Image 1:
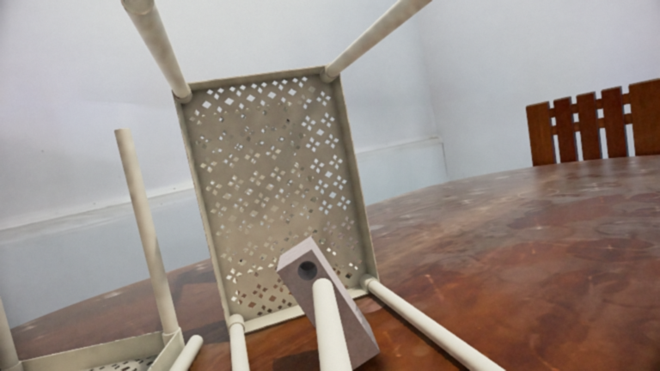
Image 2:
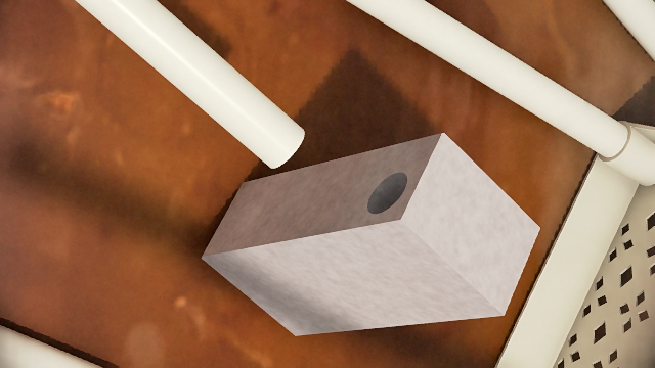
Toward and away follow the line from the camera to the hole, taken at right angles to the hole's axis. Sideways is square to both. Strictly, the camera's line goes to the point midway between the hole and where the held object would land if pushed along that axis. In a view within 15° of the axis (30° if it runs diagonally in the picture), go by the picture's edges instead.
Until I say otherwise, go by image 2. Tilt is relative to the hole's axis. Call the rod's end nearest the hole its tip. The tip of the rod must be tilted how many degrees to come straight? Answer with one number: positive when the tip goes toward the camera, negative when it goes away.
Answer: -5°
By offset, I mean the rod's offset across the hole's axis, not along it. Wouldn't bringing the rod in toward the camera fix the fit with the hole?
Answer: Yes
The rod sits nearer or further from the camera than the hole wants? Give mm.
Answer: Further, 2.7 mm.
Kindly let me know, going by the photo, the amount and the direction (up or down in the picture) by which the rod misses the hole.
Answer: Down, 11.1 mm
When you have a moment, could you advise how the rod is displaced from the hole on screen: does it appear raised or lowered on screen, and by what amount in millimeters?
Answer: Lowered, 11.1 mm
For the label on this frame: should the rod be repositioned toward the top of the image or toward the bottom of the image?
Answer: Top
